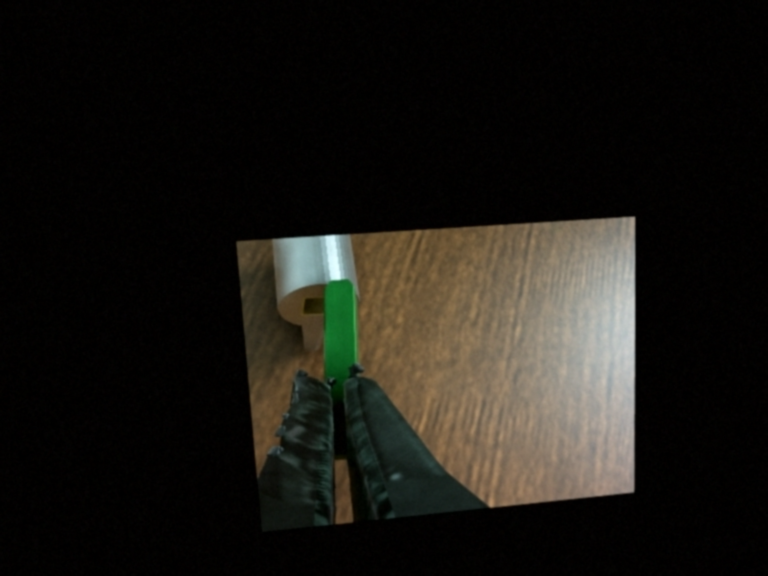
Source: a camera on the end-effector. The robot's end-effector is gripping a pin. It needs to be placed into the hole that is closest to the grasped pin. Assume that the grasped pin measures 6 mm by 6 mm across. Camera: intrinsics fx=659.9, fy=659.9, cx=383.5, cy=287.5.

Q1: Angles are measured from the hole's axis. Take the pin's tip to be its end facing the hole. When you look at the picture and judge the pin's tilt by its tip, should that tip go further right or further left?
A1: The tip should go further left.
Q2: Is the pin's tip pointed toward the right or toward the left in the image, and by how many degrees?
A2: Toward the right, 5.6°
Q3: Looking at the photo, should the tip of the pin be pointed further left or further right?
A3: It should be pointed further left.
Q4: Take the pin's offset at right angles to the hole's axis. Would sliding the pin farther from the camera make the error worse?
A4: No
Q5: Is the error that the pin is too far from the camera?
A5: No
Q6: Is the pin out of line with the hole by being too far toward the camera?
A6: Yes
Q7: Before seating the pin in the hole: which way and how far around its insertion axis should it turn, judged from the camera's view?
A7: clockwise 14.2°
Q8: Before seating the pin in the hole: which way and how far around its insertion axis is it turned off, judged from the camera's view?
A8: counterclockwise 14.2°
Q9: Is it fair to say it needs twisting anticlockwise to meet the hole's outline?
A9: No
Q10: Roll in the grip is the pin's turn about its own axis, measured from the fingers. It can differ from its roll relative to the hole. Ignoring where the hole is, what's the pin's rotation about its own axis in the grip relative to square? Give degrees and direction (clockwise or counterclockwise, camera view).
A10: 7.8° counterclockwise
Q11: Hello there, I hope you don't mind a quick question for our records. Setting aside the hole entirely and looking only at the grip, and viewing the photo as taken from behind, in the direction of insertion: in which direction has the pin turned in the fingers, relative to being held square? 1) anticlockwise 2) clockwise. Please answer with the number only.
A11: 1
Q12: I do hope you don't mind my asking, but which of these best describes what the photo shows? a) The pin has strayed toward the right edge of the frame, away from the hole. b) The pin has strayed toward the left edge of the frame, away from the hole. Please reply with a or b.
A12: a
